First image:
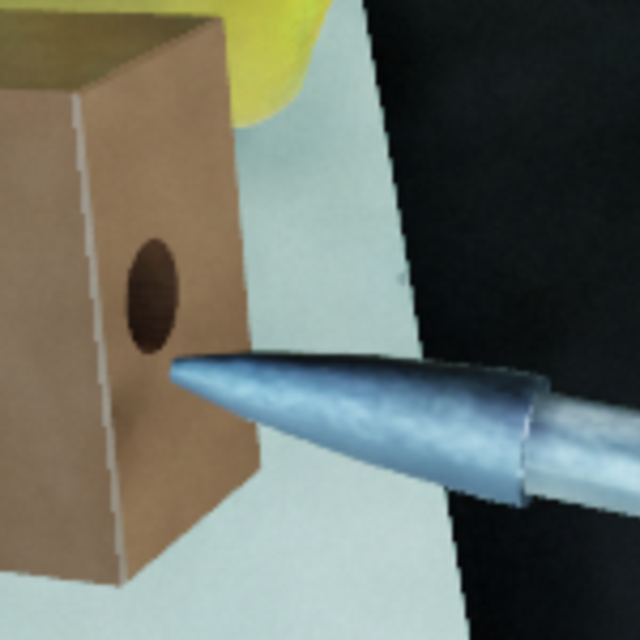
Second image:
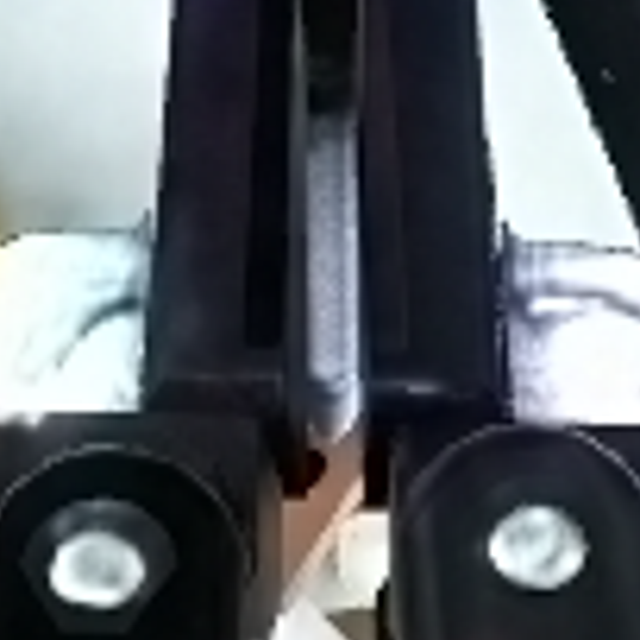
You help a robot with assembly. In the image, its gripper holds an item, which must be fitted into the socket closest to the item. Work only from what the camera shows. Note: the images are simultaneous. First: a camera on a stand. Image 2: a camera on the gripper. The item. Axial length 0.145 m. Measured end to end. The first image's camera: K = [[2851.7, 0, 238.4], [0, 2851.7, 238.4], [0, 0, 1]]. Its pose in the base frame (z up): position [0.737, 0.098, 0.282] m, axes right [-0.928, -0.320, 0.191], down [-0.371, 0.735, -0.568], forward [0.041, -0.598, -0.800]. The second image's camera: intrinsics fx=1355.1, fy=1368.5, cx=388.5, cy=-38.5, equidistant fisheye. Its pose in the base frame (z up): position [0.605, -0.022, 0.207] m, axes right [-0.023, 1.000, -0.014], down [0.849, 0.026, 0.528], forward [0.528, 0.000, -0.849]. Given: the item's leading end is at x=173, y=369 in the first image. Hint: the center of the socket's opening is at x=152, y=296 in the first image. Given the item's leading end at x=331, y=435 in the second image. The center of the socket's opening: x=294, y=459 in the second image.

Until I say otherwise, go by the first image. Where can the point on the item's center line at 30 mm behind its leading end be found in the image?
x=541, y=442

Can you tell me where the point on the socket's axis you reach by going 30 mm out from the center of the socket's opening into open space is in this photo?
x=506, y=324

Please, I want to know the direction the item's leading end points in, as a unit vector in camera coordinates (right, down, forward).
[-0.93, -0.17, 0.32]

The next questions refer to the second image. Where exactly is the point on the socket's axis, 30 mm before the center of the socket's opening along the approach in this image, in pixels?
x=286, y=422

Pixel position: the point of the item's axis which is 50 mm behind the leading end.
x=328, y=272

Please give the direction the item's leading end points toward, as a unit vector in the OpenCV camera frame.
[-0.03, 0.62, 0.78]

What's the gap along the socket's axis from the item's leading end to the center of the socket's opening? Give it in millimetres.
3 mm

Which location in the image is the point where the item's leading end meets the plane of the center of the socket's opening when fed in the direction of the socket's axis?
x=331, y=438

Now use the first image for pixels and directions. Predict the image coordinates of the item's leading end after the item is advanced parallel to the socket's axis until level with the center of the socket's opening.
x=142, y=366

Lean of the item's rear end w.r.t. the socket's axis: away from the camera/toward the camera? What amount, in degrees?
away, 8 degrees

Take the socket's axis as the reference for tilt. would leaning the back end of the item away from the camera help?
no

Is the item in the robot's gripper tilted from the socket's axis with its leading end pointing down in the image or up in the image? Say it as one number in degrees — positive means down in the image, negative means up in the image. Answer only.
-6

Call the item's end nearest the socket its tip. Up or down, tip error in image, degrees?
Up 6°

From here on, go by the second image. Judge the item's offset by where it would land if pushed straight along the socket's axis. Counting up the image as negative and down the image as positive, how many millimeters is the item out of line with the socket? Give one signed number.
-3 mm

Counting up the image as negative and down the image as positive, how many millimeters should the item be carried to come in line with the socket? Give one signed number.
+3 mm

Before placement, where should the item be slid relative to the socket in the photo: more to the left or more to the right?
It should be slid more to the left.
